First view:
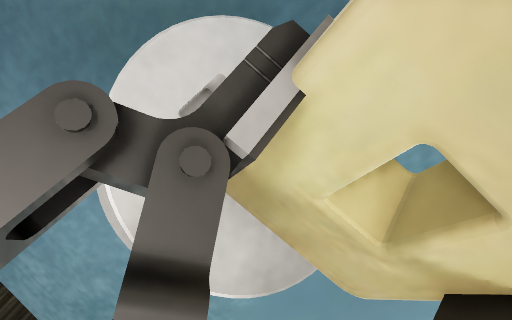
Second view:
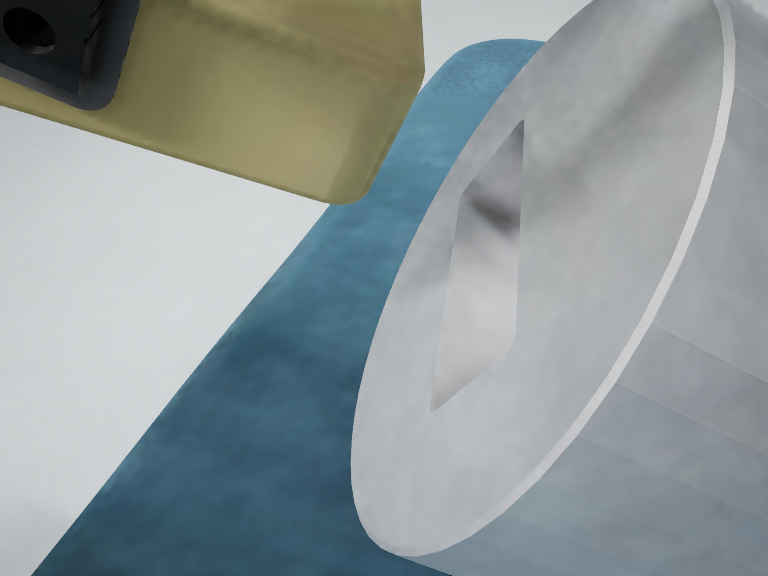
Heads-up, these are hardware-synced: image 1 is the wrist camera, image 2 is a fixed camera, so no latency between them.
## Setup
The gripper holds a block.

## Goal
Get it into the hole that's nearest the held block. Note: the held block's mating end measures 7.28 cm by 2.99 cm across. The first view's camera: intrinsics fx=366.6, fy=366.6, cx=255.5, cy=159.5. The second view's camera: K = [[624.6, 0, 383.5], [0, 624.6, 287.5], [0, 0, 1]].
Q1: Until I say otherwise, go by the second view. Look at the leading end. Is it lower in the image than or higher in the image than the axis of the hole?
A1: higher

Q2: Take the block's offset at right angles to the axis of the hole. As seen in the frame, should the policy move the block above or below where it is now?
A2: Below

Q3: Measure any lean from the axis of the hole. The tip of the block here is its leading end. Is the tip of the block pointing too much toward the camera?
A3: No

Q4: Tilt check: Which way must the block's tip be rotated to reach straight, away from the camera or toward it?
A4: The tip must be rotated 4° toward the camera.

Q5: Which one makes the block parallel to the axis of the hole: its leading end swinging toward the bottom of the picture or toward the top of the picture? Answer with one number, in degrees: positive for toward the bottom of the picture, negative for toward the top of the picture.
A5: +8

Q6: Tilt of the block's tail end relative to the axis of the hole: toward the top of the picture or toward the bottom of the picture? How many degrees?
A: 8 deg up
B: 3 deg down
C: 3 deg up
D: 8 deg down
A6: D

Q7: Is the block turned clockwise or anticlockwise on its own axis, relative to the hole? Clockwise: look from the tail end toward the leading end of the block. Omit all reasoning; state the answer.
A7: anticlockwise
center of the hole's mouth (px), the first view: (253,149)
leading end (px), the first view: (297,207)
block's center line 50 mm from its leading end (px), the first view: (391,171)
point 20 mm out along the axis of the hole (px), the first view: (273,141)
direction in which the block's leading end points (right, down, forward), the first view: [-0.39, 0.30, 0.87]
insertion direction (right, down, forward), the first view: [-0.45, 0.14, 0.88]
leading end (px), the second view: (397,61)
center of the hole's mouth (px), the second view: (480,251)
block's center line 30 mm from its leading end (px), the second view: (260,8)
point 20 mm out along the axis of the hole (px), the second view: (405,213)
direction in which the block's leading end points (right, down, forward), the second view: [0.93, 0.27, 0.26]
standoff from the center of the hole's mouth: 36.1 mm
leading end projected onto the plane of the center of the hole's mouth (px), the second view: (536,140)
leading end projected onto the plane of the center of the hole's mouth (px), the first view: (254,209)

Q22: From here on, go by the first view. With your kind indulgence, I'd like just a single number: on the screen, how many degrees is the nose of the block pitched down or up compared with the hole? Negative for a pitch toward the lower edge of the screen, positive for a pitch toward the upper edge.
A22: -9°

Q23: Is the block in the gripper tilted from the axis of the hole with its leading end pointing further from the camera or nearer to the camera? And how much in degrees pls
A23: further, 1 deg
